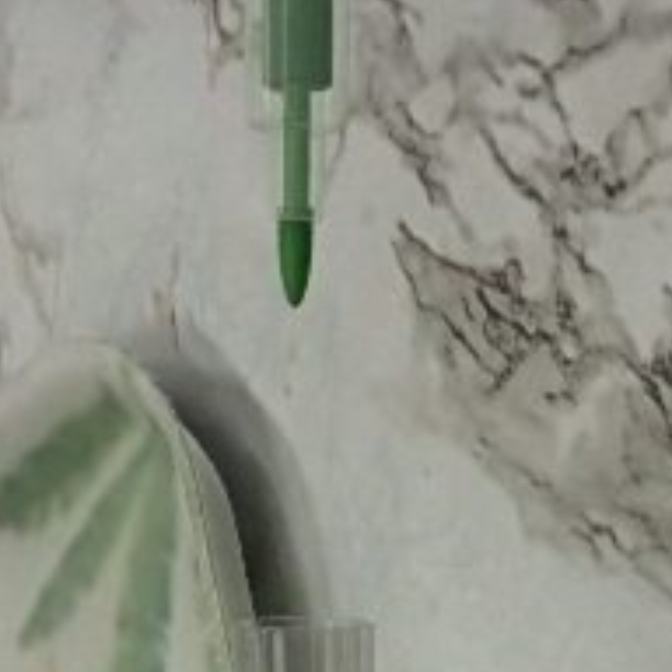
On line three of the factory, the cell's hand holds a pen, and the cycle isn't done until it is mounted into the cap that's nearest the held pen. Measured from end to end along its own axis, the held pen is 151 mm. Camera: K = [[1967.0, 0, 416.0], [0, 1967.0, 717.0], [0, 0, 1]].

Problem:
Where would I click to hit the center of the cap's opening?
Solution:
(304, 623)
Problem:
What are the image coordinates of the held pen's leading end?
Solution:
(294, 308)
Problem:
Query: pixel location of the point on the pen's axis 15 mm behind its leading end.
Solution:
(296, 99)
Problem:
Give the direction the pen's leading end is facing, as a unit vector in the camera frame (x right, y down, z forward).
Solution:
[-0.02, 0.99, 0.13]
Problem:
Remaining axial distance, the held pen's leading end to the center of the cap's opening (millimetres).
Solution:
23.2 mm
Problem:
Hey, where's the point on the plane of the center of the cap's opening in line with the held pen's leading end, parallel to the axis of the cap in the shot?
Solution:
(295, 620)
